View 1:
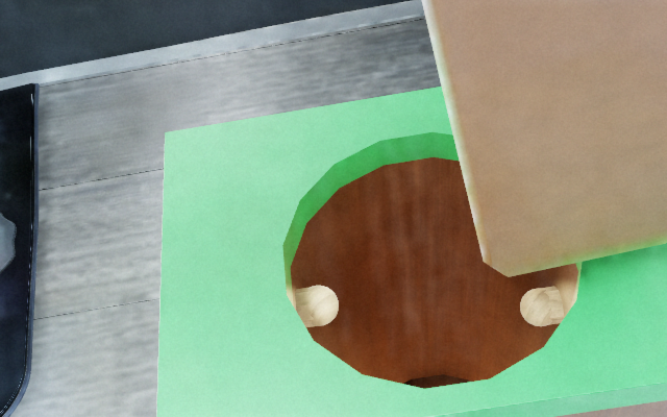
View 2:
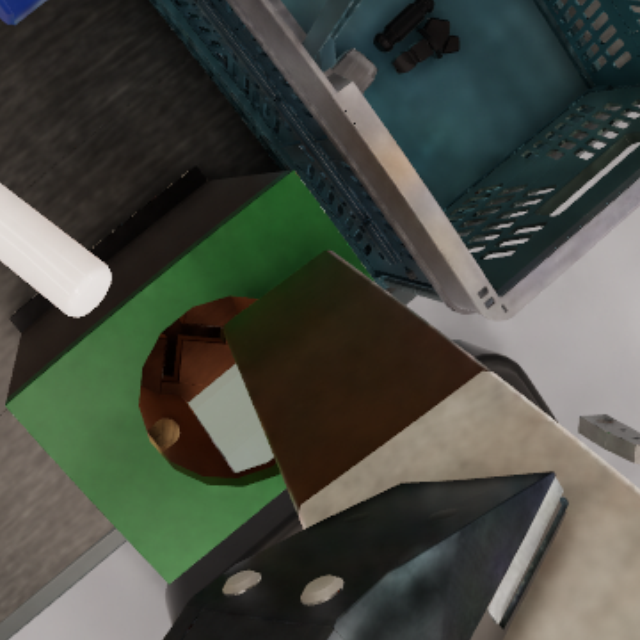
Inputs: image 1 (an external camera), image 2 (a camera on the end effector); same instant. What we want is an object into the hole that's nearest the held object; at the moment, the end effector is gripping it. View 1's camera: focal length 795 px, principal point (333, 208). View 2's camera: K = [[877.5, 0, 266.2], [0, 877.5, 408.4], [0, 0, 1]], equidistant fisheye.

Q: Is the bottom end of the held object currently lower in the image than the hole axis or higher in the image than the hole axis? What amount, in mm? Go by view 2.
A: higher, 22 mm

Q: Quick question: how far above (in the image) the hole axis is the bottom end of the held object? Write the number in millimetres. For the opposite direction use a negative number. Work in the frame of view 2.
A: 22

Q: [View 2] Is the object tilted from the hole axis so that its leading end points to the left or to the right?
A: right

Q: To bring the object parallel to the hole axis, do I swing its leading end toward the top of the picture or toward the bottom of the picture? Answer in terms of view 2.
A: down

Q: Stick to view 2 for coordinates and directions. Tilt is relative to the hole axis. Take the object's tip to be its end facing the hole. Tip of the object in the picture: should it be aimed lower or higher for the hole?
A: lower

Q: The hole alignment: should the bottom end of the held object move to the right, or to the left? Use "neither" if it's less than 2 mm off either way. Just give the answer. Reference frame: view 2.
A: left

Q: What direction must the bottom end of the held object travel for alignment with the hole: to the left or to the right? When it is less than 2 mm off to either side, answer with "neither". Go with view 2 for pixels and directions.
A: left
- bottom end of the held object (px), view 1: (566, 180)
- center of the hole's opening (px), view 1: (428, 247)
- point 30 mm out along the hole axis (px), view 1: (423, 165)
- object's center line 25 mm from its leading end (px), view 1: (563, 107)
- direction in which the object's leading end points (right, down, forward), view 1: [0.26, 0.52, 0.81]
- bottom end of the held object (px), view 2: (309, 334)
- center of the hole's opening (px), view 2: (236, 394)
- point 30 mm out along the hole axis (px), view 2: (256, 414)
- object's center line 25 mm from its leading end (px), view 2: (325, 355)
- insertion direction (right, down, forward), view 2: [-0.24, -0.23, 0.94]
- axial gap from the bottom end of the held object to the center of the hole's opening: 12 mm
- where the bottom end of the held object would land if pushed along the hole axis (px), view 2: (299, 329)
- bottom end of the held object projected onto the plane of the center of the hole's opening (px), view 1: (560, 212)

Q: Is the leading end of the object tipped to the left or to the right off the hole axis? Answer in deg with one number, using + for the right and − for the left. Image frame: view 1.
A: 7.1

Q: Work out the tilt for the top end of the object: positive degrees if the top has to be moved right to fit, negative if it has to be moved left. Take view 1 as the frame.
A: +7.1°
